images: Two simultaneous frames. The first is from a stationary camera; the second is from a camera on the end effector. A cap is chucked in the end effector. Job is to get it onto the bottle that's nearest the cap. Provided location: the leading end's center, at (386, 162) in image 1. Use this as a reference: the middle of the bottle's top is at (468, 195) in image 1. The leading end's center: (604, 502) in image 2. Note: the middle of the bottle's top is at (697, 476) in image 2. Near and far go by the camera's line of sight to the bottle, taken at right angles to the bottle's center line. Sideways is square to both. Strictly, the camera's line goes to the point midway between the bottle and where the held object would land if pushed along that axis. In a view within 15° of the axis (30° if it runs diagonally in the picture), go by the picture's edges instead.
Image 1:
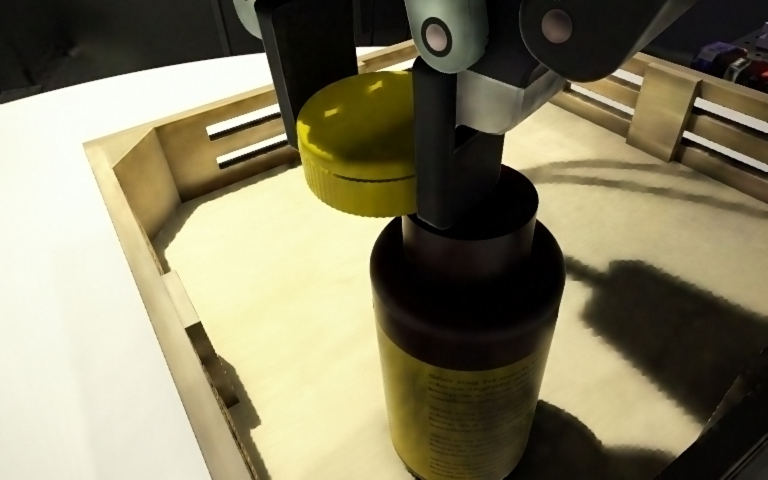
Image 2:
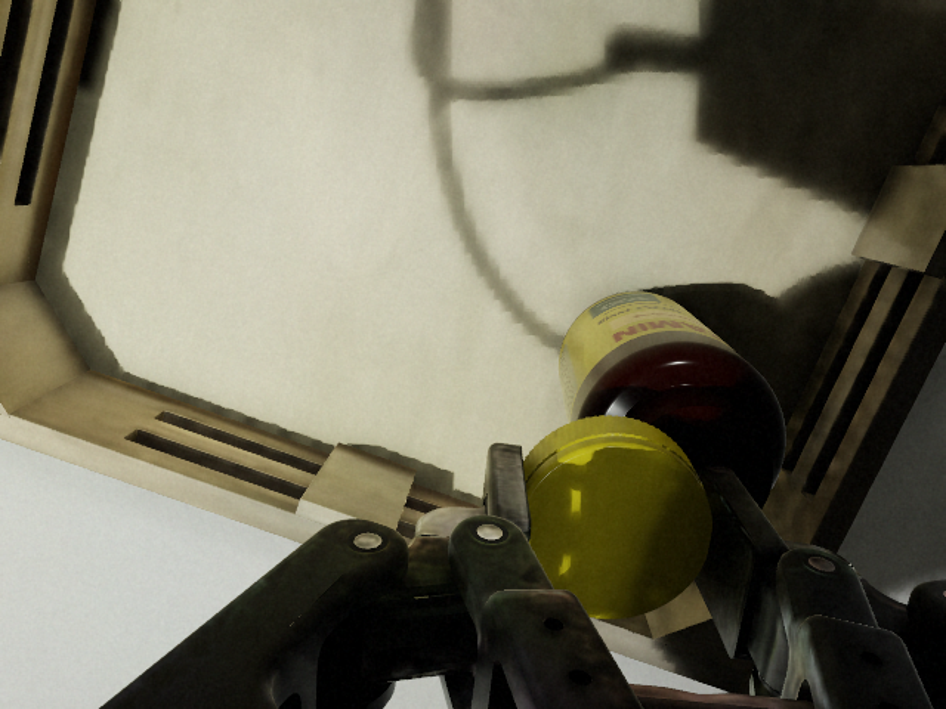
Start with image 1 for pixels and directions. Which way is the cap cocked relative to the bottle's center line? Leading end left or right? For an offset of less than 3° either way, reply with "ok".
ok

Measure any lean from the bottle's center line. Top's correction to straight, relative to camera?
4° away from the camera.

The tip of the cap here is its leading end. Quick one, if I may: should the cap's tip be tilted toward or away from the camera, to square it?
Toward

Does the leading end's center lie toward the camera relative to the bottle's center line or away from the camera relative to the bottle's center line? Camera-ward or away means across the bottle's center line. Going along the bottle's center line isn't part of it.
away

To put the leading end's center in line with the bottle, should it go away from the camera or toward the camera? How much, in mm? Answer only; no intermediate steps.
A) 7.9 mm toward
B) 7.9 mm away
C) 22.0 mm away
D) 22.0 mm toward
A
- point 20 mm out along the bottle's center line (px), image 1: (472, 118)
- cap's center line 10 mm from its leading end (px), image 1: (383, 127)
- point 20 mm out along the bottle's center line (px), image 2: (720, 514)
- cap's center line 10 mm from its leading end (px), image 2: (610, 524)
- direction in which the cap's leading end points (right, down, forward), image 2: [0.02, -0.28, 0.96]
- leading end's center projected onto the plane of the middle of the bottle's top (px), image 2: (601, 493)
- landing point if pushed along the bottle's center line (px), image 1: (387, 178)
